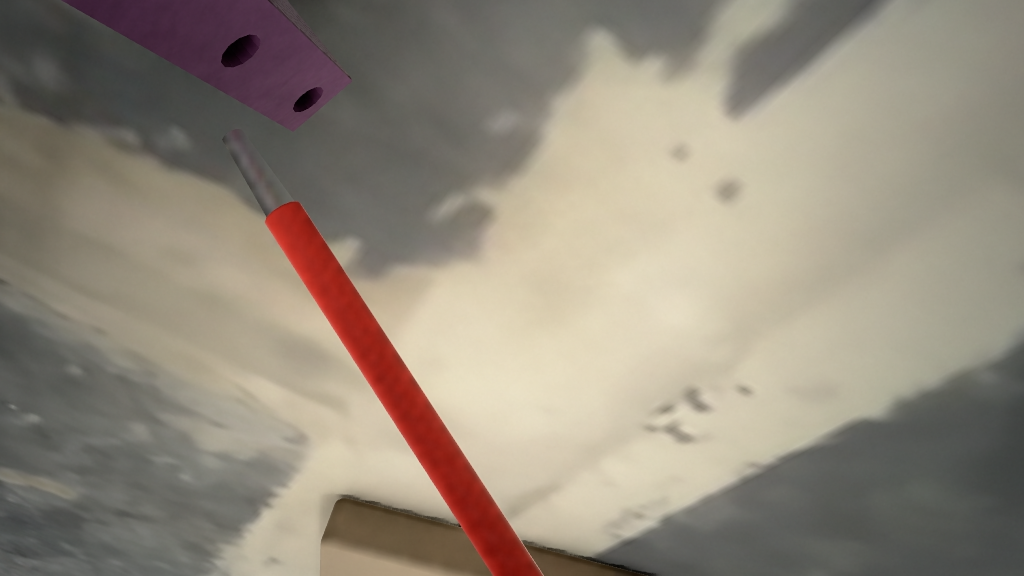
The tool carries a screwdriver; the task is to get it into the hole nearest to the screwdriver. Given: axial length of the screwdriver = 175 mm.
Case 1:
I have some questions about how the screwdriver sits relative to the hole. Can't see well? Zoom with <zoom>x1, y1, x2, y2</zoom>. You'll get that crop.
<zoom>0, 0, 390, 390</zoom>
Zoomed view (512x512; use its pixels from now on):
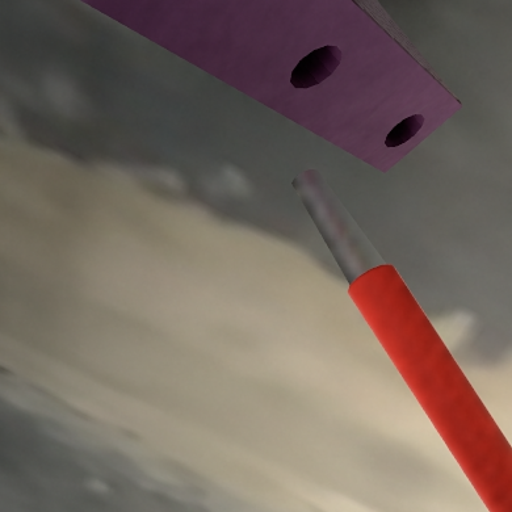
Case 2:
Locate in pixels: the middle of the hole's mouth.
(316, 67)
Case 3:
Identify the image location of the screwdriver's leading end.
(304, 177)
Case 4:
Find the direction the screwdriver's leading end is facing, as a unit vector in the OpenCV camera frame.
[-0.56, -0.83, 0.09]
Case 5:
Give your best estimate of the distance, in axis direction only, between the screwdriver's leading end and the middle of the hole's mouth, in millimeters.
12.1
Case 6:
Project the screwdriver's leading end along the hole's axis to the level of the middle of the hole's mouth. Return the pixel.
(239, 97)
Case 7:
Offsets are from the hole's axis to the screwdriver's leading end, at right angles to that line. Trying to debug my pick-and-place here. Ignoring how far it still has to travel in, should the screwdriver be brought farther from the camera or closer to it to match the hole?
Farther
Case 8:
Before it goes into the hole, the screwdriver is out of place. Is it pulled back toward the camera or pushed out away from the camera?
Pulled back
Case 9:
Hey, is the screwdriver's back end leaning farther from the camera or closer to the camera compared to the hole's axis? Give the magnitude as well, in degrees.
1.2 degrees closer
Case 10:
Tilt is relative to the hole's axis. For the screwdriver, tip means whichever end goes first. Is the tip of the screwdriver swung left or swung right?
It's swung right.
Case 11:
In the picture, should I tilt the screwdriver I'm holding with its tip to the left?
Yes
